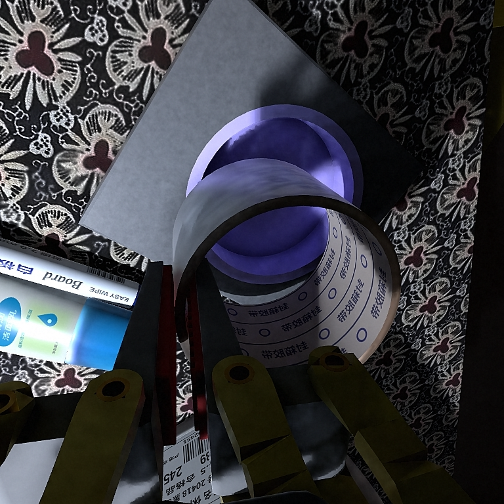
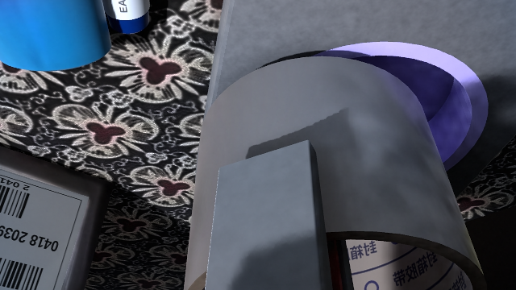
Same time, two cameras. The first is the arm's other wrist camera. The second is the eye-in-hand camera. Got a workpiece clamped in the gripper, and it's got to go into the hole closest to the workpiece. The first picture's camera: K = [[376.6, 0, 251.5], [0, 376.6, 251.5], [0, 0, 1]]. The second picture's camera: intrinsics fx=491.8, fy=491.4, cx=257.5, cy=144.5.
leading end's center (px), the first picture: (256, 240)
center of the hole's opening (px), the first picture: (279, 203)
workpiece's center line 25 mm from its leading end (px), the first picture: (268, 263)
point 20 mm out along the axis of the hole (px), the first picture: (293, 217)
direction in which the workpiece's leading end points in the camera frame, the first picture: [-0.19, -0.41, 0.89]
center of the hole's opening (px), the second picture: (359, 137)
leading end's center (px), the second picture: (312, 145)
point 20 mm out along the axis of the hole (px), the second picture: (368, 181)
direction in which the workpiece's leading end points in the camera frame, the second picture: [-0.01, -0.74, 0.68]
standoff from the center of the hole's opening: 8.4 mm
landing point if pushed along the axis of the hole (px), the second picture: (310, 127)
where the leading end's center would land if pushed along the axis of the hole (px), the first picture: (252, 233)
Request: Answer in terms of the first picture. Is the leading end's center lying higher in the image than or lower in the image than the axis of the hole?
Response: lower
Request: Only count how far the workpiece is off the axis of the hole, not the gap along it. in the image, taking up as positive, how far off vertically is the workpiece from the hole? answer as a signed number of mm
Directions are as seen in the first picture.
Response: -14.6 mm
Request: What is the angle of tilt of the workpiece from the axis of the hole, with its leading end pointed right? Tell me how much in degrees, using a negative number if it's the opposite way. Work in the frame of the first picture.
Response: 4
